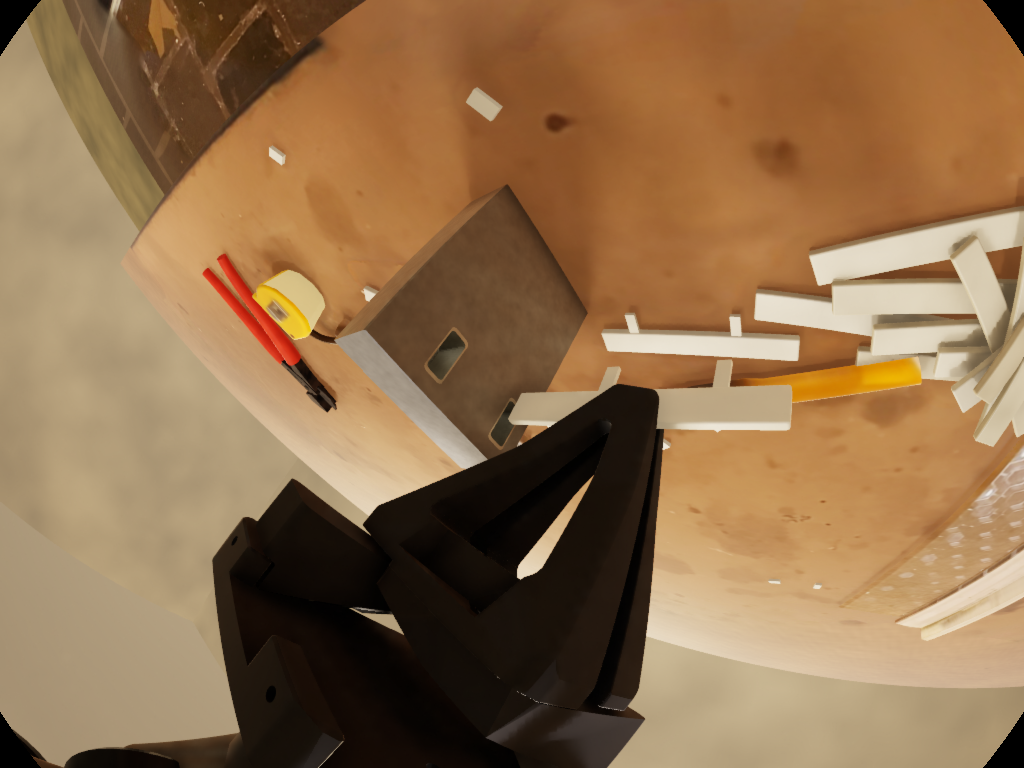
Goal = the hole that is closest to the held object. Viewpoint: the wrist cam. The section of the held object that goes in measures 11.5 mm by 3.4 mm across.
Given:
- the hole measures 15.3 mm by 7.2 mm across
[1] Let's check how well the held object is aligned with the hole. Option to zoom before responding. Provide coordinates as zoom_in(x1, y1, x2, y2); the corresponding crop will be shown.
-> zoom_in(450, 320, 590, 460)
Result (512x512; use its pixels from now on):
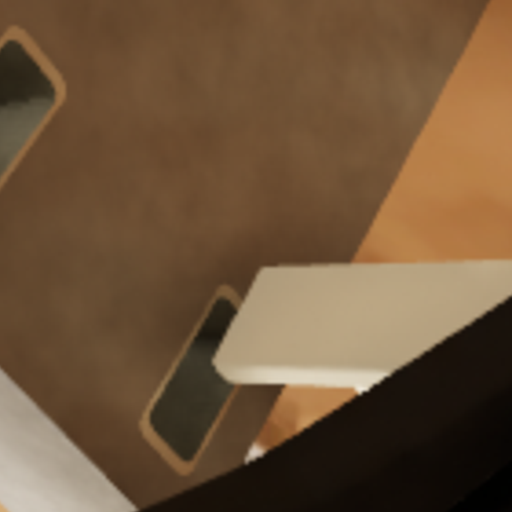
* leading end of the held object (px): (243,323)
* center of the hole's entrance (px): (205,378)
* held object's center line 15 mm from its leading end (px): (374,324)
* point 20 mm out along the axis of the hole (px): (375,384)
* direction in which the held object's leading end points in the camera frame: [-0.74, 0.03, 0.67]
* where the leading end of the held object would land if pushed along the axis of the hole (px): (217,323)
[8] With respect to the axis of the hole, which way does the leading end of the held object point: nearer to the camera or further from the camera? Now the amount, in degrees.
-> nearer, 1 degree
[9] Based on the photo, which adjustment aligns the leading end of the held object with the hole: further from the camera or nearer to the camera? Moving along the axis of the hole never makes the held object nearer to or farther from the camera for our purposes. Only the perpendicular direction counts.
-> nearer
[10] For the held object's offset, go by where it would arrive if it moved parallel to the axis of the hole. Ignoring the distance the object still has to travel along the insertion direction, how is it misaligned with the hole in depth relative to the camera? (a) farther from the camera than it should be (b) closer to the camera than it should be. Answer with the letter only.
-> a
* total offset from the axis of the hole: 0.0053 m
